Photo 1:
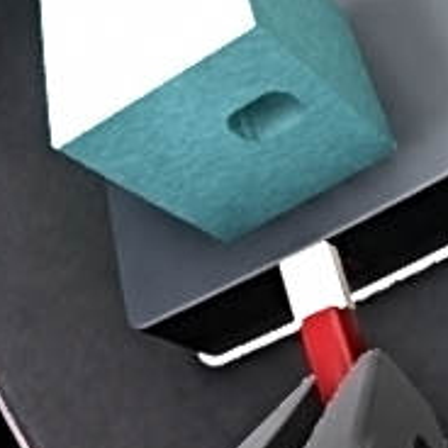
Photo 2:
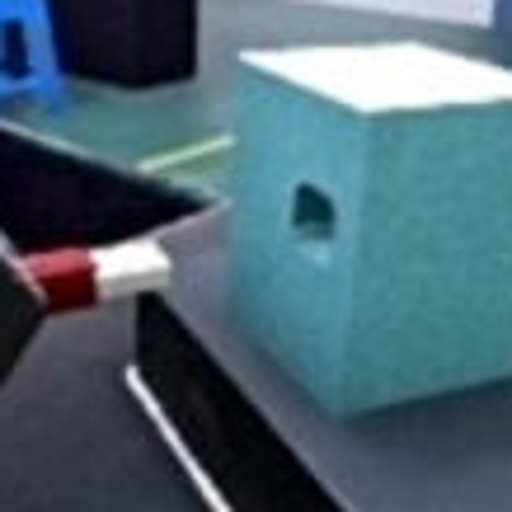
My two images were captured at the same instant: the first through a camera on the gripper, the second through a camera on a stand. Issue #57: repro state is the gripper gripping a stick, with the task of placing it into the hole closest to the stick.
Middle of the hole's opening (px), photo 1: (266, 117)
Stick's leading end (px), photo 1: (307, 254)
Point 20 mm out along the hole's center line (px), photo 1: (298, 223)
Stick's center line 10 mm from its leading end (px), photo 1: (326, 315)
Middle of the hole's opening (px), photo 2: (313, 224)
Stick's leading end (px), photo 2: (161, 263)
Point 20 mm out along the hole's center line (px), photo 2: (189, 241)
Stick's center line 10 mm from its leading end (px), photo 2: (93, 276)
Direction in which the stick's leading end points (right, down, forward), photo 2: [0.93, -0.18, 0.33]
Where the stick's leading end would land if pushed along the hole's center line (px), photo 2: (305, 242)
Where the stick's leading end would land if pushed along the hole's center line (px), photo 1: (270, 131)
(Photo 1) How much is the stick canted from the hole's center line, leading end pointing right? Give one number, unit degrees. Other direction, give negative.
+1
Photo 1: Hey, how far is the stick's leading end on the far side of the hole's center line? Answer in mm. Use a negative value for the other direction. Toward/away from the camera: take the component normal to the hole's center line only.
+3.9
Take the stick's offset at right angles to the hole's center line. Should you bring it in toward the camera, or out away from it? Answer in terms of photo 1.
In toward the camera
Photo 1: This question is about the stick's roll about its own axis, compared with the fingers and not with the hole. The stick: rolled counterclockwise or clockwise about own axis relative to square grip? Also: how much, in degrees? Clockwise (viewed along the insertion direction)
0 degrees
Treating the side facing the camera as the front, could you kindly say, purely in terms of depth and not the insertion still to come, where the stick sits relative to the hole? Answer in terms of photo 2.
Behind it
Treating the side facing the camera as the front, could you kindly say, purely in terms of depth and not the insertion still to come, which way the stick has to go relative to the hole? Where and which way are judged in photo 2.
Toward the front
